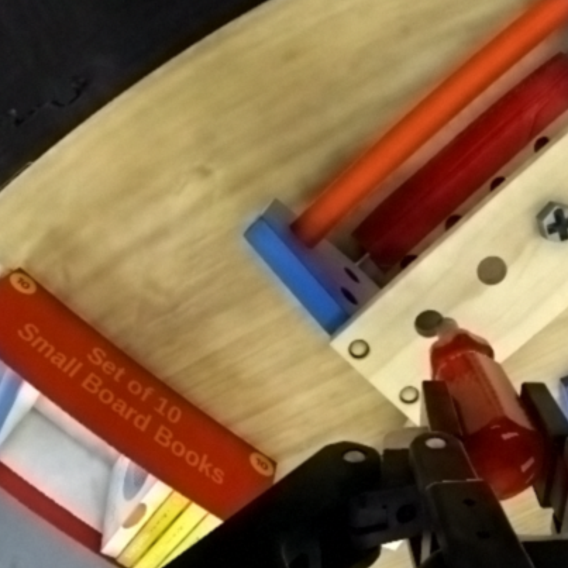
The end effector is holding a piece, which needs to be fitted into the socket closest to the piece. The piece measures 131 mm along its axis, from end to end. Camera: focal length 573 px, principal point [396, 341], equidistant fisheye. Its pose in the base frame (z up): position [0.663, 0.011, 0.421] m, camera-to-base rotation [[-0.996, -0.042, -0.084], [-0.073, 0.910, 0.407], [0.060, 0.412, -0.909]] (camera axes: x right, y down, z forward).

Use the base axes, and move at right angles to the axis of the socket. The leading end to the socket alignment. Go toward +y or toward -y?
+y

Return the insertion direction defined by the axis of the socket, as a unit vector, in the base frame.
[0.00, 0.00, -1.00]

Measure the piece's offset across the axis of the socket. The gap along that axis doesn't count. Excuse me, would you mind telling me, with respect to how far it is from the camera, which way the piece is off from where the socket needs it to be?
Too near the camera

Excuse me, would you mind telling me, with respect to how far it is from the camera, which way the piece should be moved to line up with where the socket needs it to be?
Farther from the camera

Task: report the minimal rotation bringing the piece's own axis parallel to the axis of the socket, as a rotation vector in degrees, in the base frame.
[-6, -2, 0]

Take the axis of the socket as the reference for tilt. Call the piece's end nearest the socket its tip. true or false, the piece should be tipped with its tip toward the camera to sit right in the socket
true
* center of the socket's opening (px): [429, 324]
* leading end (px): [443, 320]
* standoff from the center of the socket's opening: 16.3 mm
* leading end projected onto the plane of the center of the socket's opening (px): [439, 308]
